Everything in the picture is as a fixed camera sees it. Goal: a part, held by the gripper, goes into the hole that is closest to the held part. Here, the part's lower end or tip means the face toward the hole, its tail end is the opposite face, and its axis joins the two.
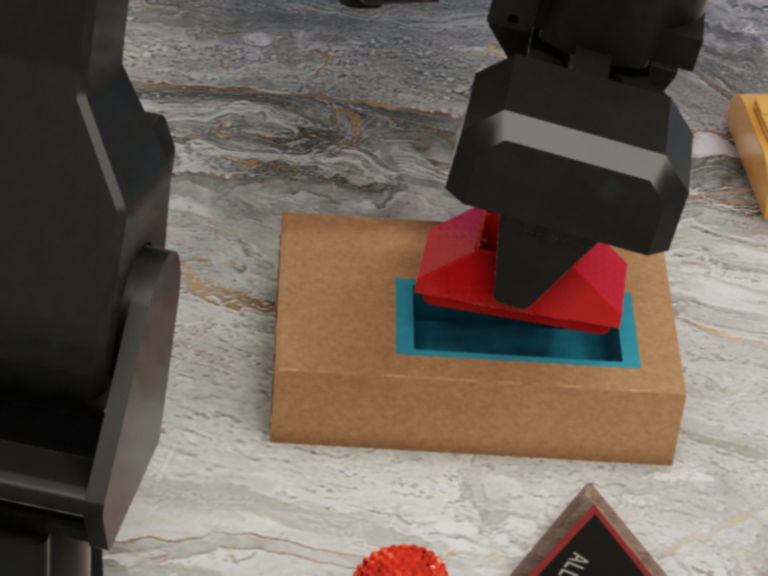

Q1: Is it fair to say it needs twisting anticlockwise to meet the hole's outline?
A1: Yes

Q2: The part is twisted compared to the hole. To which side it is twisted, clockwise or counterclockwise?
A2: Clockwise

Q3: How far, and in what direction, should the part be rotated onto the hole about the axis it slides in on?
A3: 9 degrees counterclockwise

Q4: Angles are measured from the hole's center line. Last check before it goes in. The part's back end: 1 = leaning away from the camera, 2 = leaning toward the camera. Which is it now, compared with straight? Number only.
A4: 1

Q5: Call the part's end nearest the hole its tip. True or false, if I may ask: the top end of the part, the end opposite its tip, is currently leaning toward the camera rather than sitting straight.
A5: False

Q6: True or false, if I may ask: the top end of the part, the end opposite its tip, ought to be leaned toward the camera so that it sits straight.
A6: True
